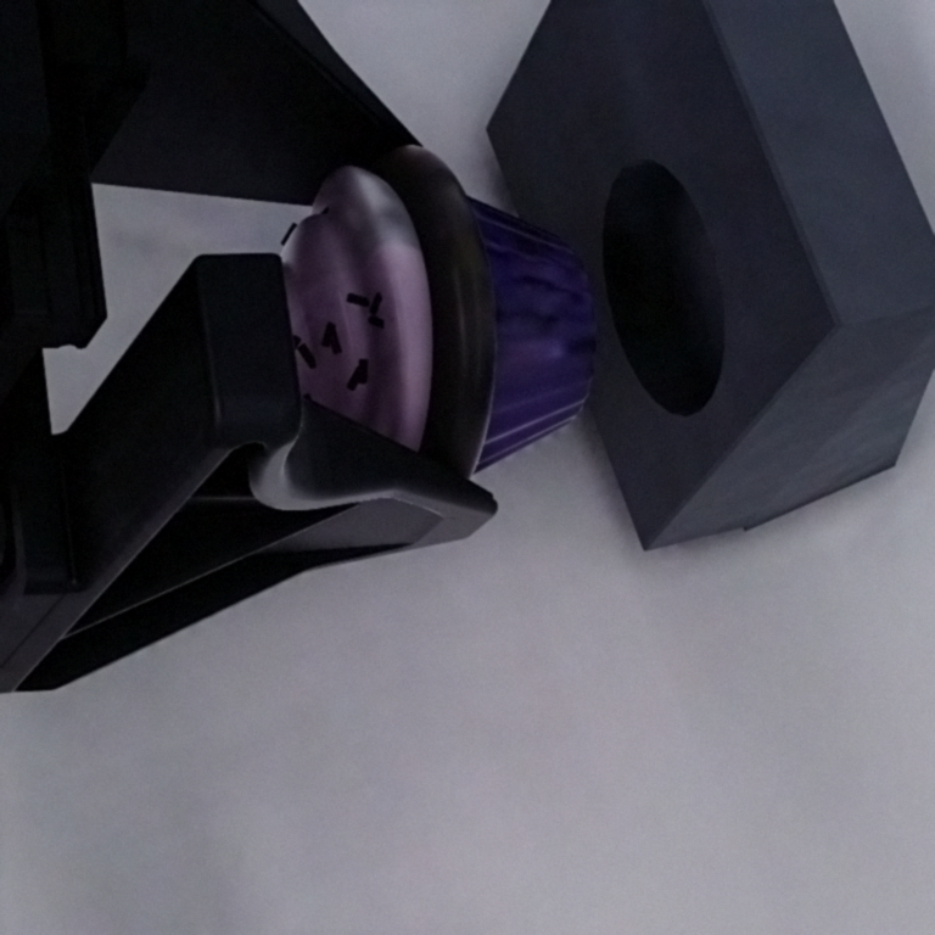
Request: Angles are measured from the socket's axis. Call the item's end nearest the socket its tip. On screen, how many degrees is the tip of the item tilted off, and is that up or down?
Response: 9°, down

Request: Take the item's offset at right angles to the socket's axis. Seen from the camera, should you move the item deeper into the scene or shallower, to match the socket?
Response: Deeper

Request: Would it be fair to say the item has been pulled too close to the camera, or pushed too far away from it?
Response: pulled

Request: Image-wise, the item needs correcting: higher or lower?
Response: Higher

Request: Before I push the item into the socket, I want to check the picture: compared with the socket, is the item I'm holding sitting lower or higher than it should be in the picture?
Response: lower
